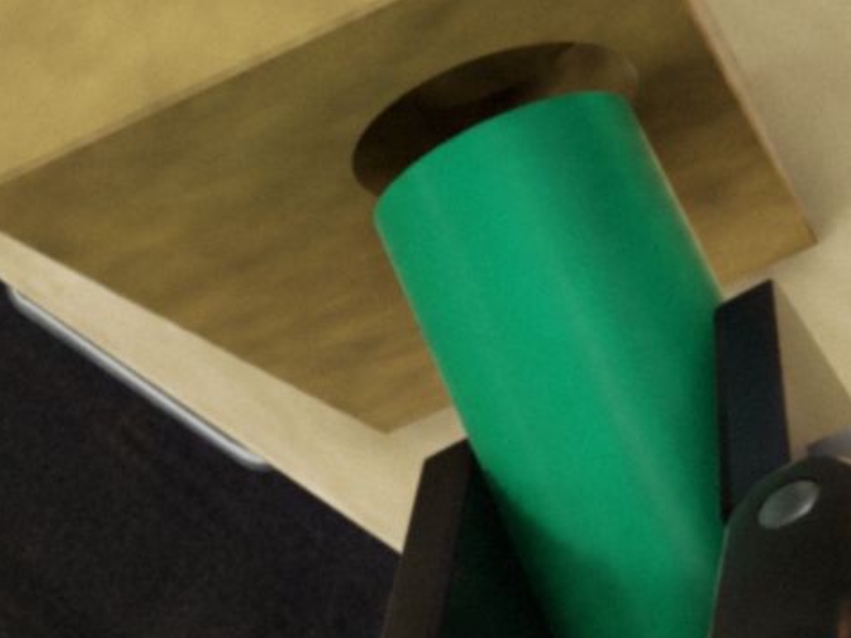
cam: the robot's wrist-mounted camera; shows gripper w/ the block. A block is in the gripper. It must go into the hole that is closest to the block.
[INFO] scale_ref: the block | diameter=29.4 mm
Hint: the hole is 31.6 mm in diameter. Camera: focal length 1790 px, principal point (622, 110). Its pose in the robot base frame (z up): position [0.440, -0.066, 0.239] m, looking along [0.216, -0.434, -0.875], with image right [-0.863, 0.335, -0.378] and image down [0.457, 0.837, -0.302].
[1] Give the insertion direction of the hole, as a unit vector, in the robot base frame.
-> [0.00, -1.00, 0.00]
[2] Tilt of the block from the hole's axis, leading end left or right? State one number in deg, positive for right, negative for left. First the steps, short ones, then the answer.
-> Leading end at (503, 163)
30 mm back along its center line: (623, 422)
If it were straight, that would be at (597, 424)
The difference has a component of 26.0 px right
At about 10.16 px/mm, that's 26.0 / 10.16 = 2.6 mm
Its tail end leans asin(2.6 / 30) = 5° that way, so its leading end points left
=> -5
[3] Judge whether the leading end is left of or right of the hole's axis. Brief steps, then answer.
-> Leading end at (503, 163), hole at (497, 127)
Gap along the axis ≈ 4.1 mm
Pushed straight in, it lands at (491, 130)
Its miss has a component of 7.1 px left
Scale that way ≈ 9.47 px/mm
Offset = 7.1 / 9.47 = 0.7 mm
=> left
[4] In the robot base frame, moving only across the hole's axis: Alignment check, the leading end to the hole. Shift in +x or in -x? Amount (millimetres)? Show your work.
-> Move right ≈ 0.7 mm, along [-0.95, 0.00, -0.31]
Move away from the camera ≈ -0.2 mm, along [0.31, 0.00, -0.95]
x: 0.7 × -0.95 + -0.2 × 0.31 = -0.7 mm
=> -x, 0.7 mm
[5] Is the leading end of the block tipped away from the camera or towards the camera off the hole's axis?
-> towards
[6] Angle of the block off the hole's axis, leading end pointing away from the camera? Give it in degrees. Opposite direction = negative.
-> -7
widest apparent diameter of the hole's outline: 300 px
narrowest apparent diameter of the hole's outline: 134 px
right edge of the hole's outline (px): (637, 77)
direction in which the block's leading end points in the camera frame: [-0.42, -0.85, 0.32]
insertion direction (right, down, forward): [-0.33, -0.84, 0.43]
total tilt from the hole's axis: 8°
